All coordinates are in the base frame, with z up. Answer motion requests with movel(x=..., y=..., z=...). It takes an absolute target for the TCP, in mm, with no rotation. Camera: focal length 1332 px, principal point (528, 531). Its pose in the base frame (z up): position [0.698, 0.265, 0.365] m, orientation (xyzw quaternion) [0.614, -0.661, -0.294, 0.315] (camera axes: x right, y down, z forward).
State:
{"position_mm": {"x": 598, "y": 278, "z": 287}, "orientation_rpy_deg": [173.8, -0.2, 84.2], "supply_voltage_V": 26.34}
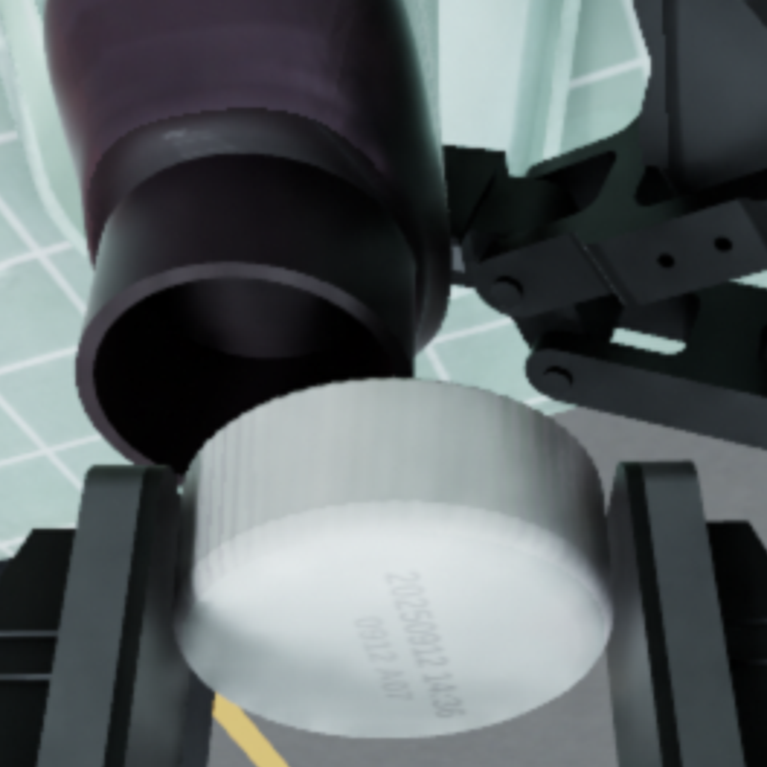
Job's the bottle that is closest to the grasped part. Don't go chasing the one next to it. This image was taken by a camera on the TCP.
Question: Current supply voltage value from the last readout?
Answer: 26.34 V
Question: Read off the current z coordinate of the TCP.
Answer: 287 mm
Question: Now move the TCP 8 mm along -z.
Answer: movel(x=598, y=278, z=279)
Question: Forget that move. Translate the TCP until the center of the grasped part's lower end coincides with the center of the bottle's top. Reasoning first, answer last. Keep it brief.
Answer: Now at {"x": 598, "y": 278, "z": 287}
Move by {"x": 4, "y": 15, "z": -14}
x: 598 + 4 = 602
y: 278 + 15 = 293
z: 287 - 14 = 273
Answer: movel(x=602, y=293, z=273)
